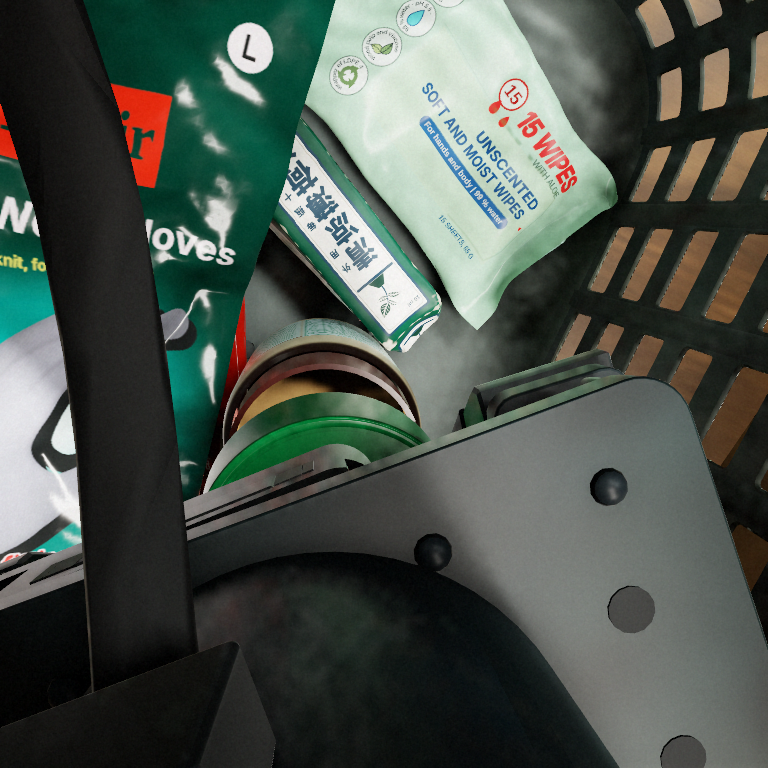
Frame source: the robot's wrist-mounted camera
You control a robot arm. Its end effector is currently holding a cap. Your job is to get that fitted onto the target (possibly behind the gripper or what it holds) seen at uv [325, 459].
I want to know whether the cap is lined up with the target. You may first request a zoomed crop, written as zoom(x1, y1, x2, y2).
zoom(160, 190, 600, 630)
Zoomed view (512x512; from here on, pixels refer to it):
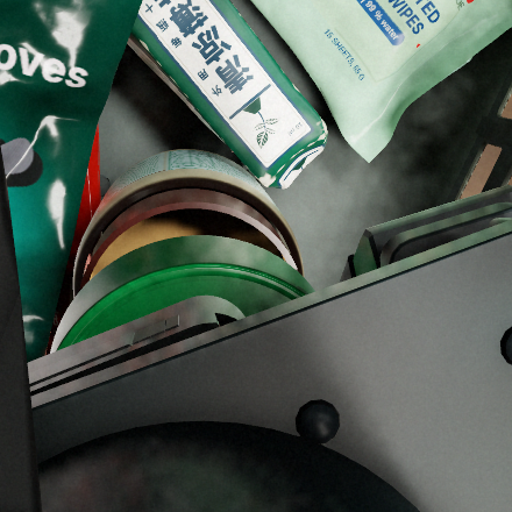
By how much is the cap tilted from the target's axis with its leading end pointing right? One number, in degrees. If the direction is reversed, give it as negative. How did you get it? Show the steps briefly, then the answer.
Leading end at [197, 374]
10 mm back along its center line: [200, 394]
If it were straight, that would be at [199, 393]
The difference has a component of 1.4 px right
At about 4.58 px/mm, that's 1.4 / 4.58 = 0.3 mm
Its rear end leans asin(0.3 / 10) = 2° that way, so its leading end points left
Answer: -2
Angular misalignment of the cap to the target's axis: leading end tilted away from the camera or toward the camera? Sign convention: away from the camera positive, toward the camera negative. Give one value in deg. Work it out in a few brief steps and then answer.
Leading end at [197, 374]
10 mm back along its center line: [200, 394]
If it were straight, that would be at [199, 393]
The difference has a component of 0.6 px away from the camera
At about 4.2 px/mm, that's 0.6 / 4.2 = 0.1 mm
Its rear end leans asin(0.1 / 10) = 1° that way, so its leading end points toward the camera
Answer: -1
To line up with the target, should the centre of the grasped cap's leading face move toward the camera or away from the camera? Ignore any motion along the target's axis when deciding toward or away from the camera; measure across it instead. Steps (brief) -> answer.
Leading end at [197, 374], target at [193, 313]
Gap along the axis ≈ 23.1 mm
Pushed straight on, it lands at [194, 337]
Its miss has a component of 24.7 px away from the camera
Scale that way ≈ 3.61 px/mm
Offset = 24.7 / 3.61 = 6.8 mm
Answer: Toward
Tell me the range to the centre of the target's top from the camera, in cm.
19.9 cm
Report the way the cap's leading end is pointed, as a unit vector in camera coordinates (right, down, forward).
[-0.15, -0.24, 0.96]
